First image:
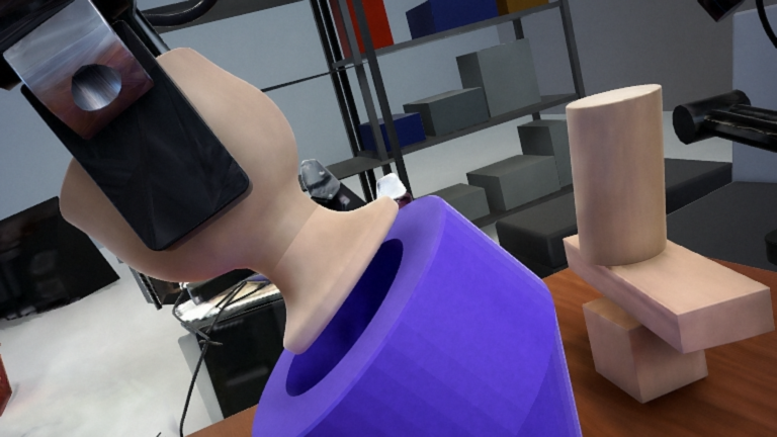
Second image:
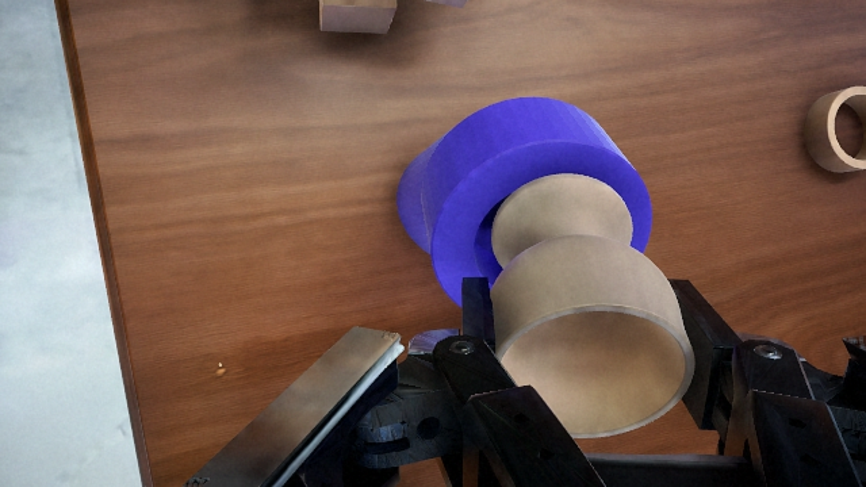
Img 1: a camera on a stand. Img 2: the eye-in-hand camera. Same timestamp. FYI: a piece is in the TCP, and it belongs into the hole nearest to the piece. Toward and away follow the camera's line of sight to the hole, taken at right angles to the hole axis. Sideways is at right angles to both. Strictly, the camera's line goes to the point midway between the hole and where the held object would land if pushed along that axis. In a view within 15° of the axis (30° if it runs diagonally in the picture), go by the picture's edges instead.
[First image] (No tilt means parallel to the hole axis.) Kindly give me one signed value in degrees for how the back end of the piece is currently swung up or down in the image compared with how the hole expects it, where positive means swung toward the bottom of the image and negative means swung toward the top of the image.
+2.5°
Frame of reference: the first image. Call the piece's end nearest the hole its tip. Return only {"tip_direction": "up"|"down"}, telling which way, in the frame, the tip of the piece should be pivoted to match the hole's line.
{"tip_direction": "down"}
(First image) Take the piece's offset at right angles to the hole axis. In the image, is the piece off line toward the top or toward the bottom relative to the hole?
Toward the top
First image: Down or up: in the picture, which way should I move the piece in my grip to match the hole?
down
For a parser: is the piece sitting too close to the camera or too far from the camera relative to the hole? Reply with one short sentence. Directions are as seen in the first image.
It is too close to the camera.
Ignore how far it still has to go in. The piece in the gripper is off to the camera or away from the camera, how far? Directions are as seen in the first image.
To the camera, 3.6 mm.
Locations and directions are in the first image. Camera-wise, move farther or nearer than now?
Farther
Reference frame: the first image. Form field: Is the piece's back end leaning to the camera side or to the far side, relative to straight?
The back end leans 8.8° to the far side.
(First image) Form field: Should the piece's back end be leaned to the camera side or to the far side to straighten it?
The back end should be leaned 8.8° to the camera side.
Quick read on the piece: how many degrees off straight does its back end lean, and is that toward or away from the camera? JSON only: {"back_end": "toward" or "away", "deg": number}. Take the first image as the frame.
{"back_end": "away", "deg": 8.8}
